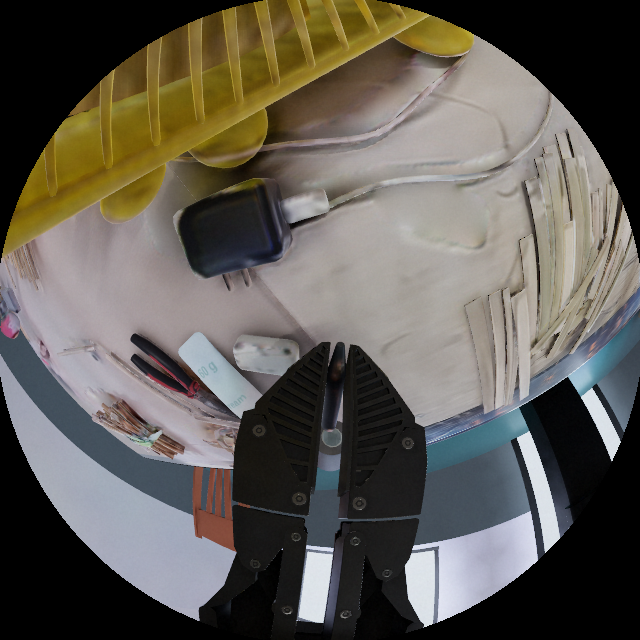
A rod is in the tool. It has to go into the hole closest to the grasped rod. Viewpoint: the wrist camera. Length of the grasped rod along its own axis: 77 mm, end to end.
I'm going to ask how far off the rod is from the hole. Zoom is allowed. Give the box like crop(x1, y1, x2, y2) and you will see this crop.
crop(290, 370, 390, 470)
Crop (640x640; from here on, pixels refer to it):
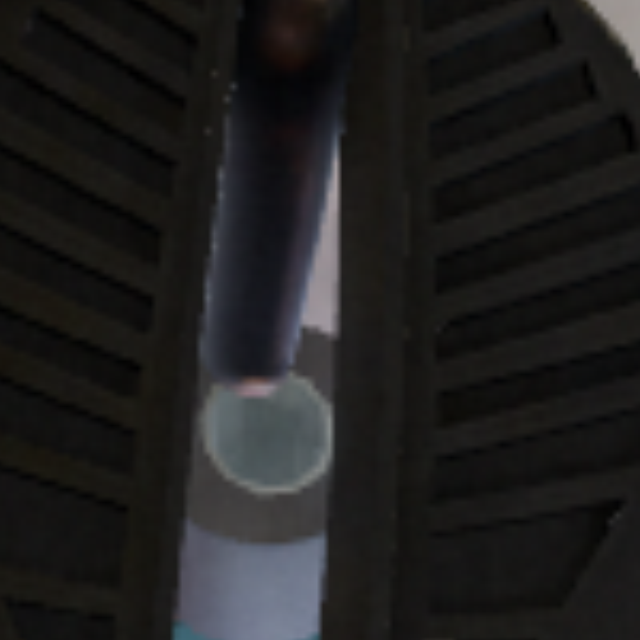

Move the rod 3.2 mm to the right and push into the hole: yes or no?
No. Swing the rod's tail end 3° to the left, pivoting on its leading end. Then make that move, and guide it straight in.

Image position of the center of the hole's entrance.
[268, 428]

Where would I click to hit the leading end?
[244, 357]

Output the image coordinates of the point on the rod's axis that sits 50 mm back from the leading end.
[290, 73]

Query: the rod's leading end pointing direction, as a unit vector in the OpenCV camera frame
[-0.05, 0.82, 0.56]

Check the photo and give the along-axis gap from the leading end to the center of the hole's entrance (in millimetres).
21.6 mm

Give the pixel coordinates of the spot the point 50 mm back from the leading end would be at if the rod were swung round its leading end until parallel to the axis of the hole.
[256, 75]

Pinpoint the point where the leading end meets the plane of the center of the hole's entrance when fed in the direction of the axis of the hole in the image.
[241, 438]
